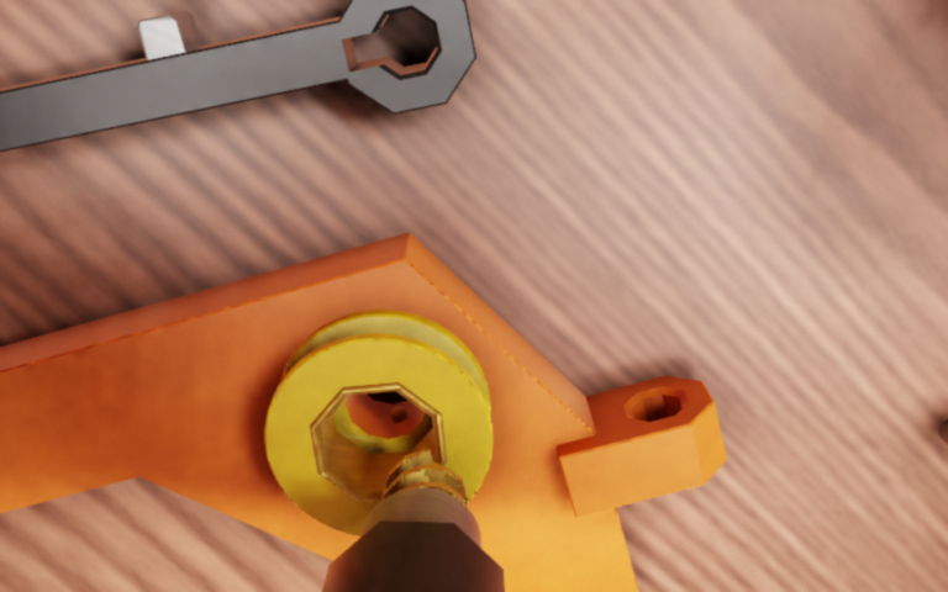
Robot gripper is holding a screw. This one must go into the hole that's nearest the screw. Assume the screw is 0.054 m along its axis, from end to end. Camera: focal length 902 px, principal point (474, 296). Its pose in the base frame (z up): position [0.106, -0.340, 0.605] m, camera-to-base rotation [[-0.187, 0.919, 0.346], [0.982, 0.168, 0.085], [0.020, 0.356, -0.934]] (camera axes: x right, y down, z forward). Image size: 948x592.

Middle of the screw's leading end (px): (426, 484)
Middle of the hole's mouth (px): (378, 445)
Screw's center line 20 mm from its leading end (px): (419, 560)
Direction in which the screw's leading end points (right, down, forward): [-0.01, -0.28, 0.96]
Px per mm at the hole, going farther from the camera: 5.9
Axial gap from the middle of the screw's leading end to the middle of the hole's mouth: 2 mm
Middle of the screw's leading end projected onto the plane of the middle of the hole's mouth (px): (426, 477)
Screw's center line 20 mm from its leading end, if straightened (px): (421, 570)
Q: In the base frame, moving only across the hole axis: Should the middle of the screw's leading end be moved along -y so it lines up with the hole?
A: Yes
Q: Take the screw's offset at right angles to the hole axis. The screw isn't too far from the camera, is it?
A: Yes, it is.
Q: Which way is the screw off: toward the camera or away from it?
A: Away from the camera, 5 mm.
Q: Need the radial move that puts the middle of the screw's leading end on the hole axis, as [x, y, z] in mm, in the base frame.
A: [-4.2, -7.9, 0.0]
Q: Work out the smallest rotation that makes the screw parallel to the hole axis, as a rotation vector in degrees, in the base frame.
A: [-2, 4, 0]
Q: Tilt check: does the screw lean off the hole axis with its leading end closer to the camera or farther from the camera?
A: Farther
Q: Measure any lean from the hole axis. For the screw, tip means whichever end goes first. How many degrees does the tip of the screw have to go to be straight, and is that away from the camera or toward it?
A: 4°, toward the camera
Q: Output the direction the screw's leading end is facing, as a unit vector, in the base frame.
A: [0.07, 0.03, -1.00]
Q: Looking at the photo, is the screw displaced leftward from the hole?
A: No
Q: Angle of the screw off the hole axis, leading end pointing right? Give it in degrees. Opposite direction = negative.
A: 1
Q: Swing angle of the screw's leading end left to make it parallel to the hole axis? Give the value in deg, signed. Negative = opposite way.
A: 1
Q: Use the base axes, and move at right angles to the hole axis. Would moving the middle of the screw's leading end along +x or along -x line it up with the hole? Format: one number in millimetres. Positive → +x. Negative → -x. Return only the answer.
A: -4
